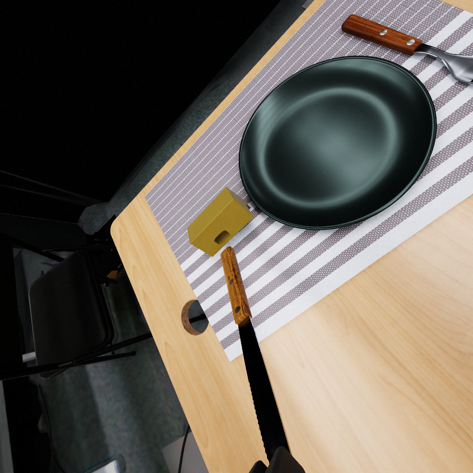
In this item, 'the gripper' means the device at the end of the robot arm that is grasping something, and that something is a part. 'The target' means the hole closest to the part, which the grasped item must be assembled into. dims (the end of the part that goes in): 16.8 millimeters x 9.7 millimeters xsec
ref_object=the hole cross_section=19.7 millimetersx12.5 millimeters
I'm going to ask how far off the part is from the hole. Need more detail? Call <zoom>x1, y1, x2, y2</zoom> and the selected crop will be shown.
<zoom>170, 210, 270, 310</zoom>
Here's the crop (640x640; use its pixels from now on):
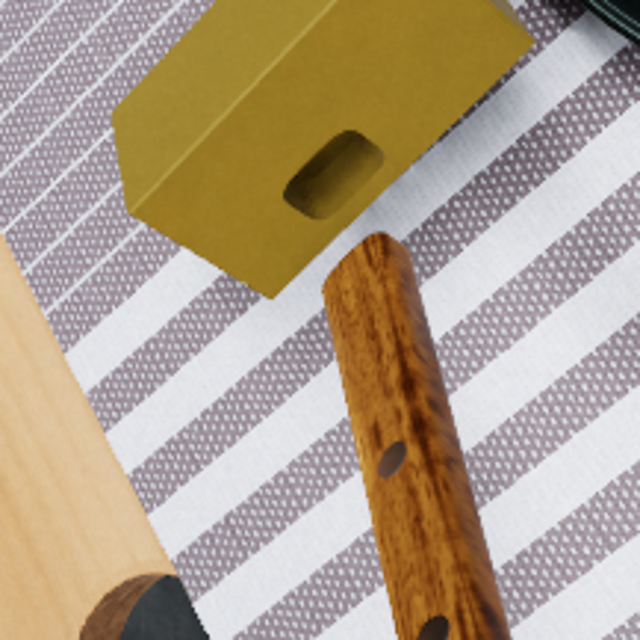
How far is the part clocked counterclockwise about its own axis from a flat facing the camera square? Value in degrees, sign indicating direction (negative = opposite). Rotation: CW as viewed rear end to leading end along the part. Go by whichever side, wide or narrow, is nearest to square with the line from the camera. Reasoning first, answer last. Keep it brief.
Across its leading end, its midline runs from [336, 289] to [390, 236]
Square to the camera, that would run from [324, 272] to [401, 252]
So it's rolled about 35° counterclockwise
Final answer: 35
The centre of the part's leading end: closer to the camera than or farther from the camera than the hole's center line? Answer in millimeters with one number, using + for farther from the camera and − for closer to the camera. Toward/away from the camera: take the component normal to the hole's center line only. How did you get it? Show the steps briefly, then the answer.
Leading end at [363, 262], hole at [333, 176]
Gap along the axis ≈ 18.6 mm
Pushed straight in, it lands at [341, 203]
Its miss has a component of 28.4 px farther from the camera
Scale that way ≈ 4.25 px/mm
Offset = 28.4 / 4.25 = 6.7 mm
Final answer: 6.7
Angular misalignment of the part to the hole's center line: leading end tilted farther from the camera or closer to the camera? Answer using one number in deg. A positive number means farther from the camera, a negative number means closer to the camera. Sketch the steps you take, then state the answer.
If it were straight, the part would be seen about 40° from end-on
It's seen about 34° from end-on
Its rear end leans 40 - 34 = 6° closer to the camera, so its leading end points farther from the camera
Final answer: 6
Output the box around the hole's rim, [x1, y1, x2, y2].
[283, 130, 383, 219]
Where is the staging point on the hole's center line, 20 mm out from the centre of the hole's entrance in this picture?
[357, 239]
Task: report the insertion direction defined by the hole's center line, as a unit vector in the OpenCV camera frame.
[-0.26, -0.55, 0.79]
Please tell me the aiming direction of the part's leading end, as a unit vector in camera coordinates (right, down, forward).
[-0.18, -0.49, 0.86]
